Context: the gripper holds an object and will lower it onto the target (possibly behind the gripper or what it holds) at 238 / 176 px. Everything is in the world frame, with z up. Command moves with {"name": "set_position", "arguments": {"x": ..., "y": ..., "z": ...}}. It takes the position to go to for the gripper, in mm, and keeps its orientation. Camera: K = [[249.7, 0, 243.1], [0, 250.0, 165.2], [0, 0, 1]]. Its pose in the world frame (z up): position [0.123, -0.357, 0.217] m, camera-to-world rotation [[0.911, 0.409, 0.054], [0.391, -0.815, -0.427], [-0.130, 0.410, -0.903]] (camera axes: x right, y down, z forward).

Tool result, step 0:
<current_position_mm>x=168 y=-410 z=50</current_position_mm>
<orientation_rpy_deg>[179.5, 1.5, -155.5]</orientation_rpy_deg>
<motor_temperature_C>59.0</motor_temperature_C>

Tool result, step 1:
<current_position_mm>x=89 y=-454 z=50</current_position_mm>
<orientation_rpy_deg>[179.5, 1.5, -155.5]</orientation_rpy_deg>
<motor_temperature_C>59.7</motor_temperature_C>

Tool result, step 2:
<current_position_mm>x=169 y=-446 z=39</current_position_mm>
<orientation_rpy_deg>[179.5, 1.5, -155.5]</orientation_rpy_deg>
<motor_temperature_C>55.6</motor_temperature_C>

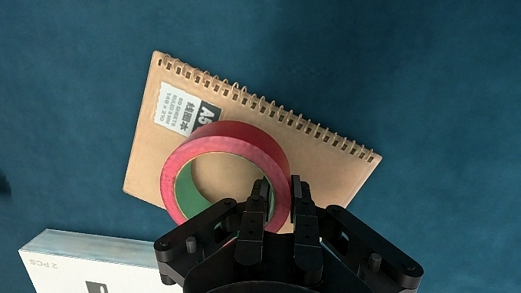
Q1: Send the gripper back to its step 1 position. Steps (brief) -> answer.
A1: Now at x=169 y=-446 z=39
Move by x=-80 y=-8 z=11
x: 169 - 80 = 89
y: -446 - 8 = -454
z: 39 + 11 = 50
=> {"name": "set_position", "arguments": {"x": 89, "y": -454, "z": 50}}
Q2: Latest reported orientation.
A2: [179.5, 1.5, -155.5]
